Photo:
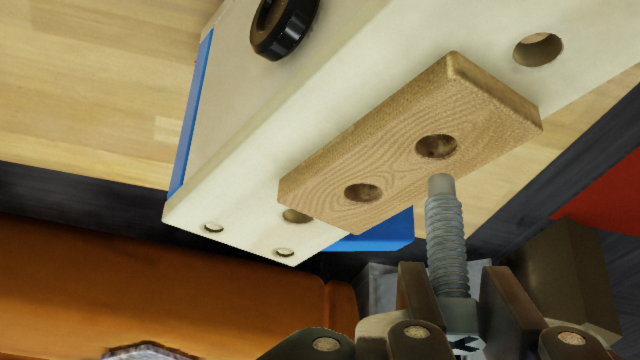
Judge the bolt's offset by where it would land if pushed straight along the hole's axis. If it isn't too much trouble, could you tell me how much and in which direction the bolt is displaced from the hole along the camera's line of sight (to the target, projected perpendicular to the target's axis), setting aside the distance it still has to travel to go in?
1.8 mm away from the camera
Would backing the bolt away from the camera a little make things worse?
Yes
